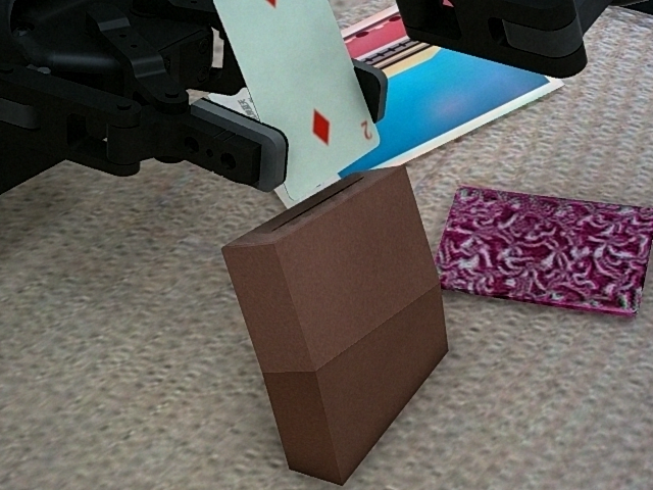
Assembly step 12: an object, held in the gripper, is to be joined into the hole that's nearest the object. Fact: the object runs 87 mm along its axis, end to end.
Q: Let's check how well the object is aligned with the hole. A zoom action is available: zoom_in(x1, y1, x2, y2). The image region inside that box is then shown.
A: zoom_in(140, 0, 510, 370)
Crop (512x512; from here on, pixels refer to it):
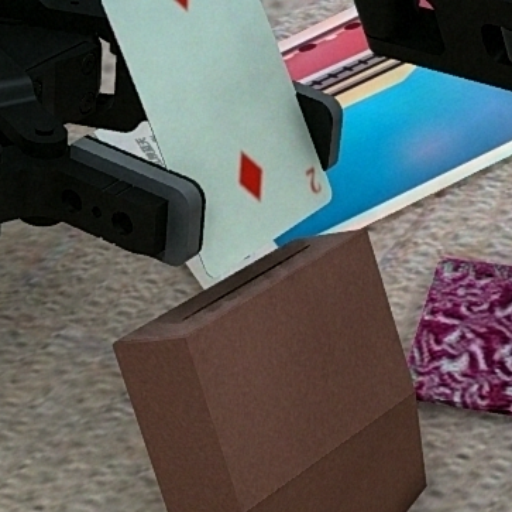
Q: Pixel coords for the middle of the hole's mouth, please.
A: (248, 281)
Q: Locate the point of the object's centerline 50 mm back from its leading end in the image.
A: (204, 57)
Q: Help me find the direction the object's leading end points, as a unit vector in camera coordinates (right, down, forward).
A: [0.36, 0.90, 0.23]
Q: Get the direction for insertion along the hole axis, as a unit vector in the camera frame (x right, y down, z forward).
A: [0.29, 0.93, 0.23]
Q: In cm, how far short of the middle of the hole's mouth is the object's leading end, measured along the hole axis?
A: 1.10 cm
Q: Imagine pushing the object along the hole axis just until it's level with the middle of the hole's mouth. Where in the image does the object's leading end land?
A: (286, 278)
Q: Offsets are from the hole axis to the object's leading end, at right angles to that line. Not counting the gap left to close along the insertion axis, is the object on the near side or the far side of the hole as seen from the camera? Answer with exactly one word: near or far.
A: near
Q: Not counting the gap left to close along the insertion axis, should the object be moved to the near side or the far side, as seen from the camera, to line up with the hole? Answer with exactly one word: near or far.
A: far
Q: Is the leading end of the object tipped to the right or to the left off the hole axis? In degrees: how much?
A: Right, 4°
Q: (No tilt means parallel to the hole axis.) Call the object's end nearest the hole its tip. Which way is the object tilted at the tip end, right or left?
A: Right
